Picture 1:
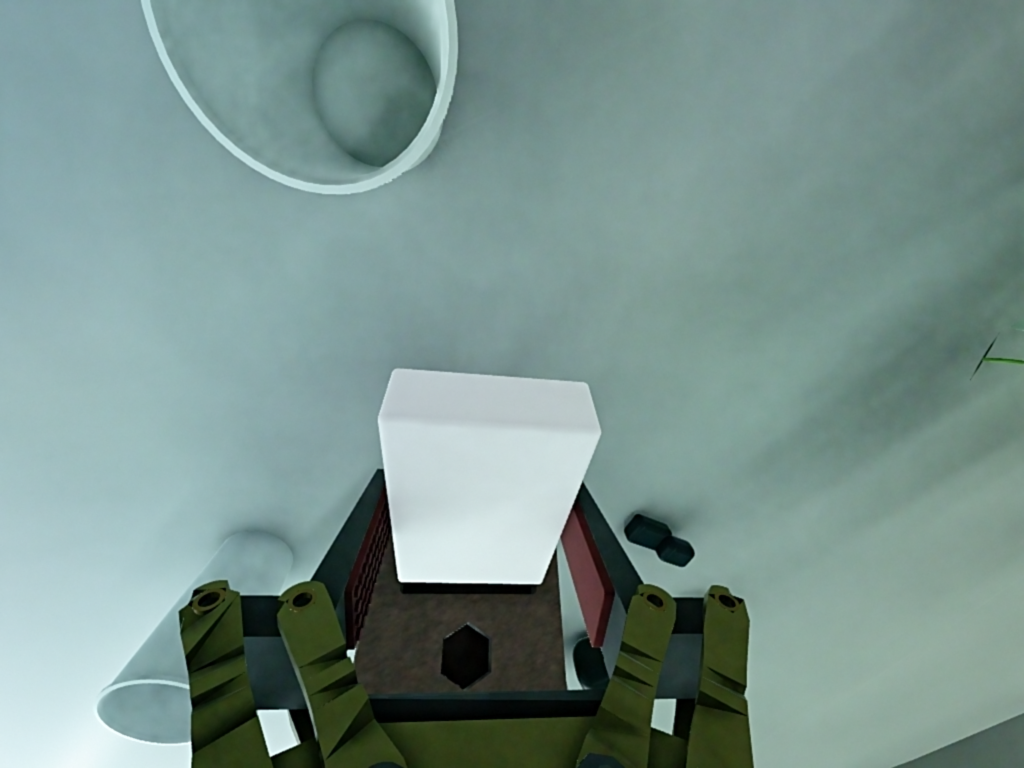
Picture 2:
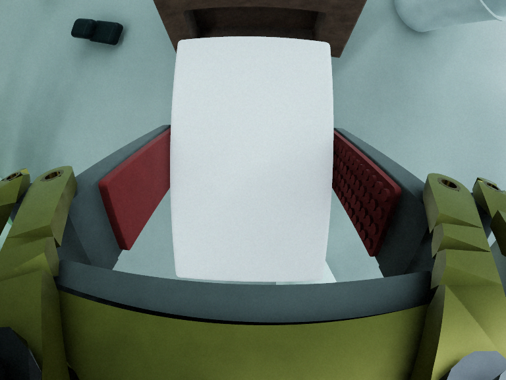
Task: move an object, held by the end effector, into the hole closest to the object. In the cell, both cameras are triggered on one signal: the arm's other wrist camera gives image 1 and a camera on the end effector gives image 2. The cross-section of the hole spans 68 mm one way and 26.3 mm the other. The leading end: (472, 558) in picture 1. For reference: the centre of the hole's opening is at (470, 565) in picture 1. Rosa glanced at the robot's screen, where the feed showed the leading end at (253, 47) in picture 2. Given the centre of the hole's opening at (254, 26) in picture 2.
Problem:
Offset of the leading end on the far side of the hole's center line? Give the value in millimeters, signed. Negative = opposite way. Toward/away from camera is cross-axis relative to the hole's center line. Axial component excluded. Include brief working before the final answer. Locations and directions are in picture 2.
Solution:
Leading end at (253, 47), hole at (254, 26)
Gap along the axis ≈ 15.6 mm
Pushed straight in, it lands at (254, 26)
Its miss has a component of 0.6 px away from the camera
Scale that way ≈ 1.39 px/mm
Offset = 0.6 / 1.39 = 0.4 mm
So: 0.4
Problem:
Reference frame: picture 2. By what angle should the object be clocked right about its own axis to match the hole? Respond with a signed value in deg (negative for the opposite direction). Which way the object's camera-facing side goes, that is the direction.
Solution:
-1
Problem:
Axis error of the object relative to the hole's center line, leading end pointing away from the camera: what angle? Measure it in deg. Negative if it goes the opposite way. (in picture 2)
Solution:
-15
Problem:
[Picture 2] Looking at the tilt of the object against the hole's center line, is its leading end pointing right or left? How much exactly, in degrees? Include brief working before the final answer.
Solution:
Leading end at (253, 47)
50 mm back along its center line: (251, 152)
If it were straight, that would be at (250, 146)
The difference has a component of 2.0 px right
At about 2.46 px/mm, that's 2.0 / 2.46 = 0.8 mm
Its back end leans asin(0.8 / 50) = 1° that way, so its leading end points left
So: 1 deg left
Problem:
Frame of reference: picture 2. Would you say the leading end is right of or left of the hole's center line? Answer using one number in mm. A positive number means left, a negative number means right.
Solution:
-0.1
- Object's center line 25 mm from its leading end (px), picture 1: (475, 531)
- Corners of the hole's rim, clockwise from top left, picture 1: (406, 537), (534, 539), (536, 594), (399, 593)
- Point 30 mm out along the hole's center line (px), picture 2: (252, 70)
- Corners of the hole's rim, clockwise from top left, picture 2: (182, 10), (327, 12), (316, 47), (193, 45)
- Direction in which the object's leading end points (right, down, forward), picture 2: [0.02, -0.99, -0.12]
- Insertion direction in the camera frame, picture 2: [0.03, -0.99, 0.14]
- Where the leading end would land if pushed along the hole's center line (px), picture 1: (470, 564)
